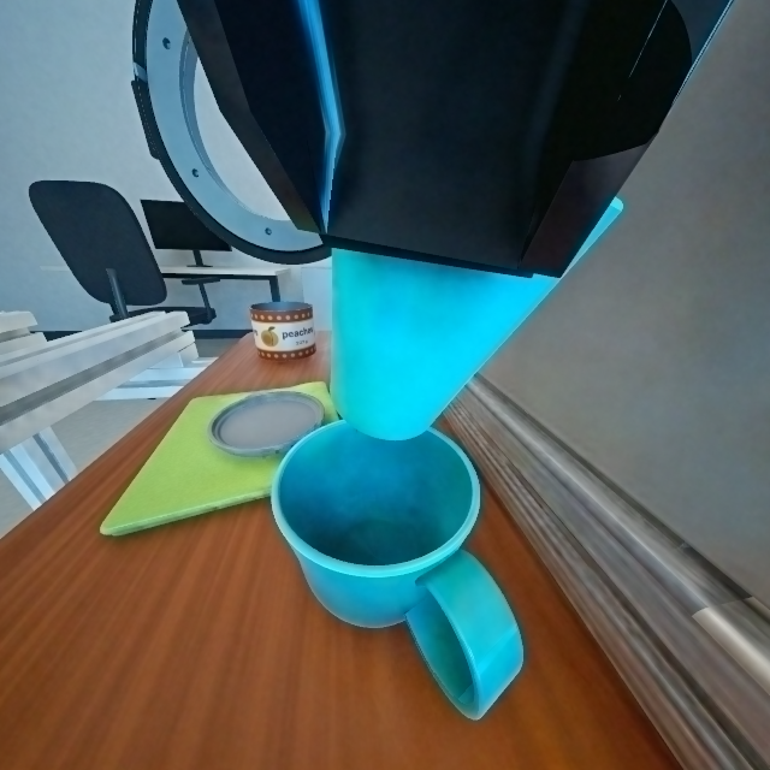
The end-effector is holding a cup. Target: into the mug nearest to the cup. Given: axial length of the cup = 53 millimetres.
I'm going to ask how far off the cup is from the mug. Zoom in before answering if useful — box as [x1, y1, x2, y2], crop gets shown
[120, 180, 550, 610]
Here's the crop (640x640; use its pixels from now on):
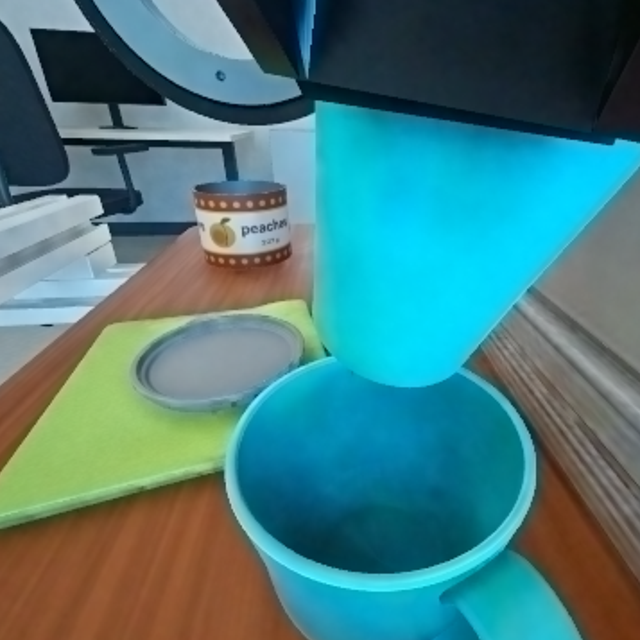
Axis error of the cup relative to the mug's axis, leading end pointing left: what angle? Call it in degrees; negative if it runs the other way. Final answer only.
13.7
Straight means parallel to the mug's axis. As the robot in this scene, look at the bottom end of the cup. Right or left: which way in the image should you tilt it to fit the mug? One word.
right
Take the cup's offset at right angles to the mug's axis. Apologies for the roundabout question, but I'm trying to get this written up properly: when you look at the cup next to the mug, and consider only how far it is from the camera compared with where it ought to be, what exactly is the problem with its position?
It's too far from the camera
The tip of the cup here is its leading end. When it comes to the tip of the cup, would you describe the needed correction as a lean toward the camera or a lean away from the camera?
Toward
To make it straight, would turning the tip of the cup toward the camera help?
Yes
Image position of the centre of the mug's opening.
[382, 427]
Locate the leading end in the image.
[392, 322]
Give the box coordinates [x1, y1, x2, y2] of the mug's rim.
[237, 352, 526, 570]
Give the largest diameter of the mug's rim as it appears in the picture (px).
290
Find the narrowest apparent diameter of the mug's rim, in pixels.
217
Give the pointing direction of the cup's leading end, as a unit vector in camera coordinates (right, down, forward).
[-0.26, 0.70, 0.66]
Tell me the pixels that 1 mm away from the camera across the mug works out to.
3.6
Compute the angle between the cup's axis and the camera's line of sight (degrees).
46.1
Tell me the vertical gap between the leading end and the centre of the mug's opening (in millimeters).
20.4
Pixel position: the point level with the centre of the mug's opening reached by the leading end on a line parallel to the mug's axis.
[389, 407]
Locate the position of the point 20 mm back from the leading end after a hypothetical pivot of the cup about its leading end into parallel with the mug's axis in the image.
[395, 216]
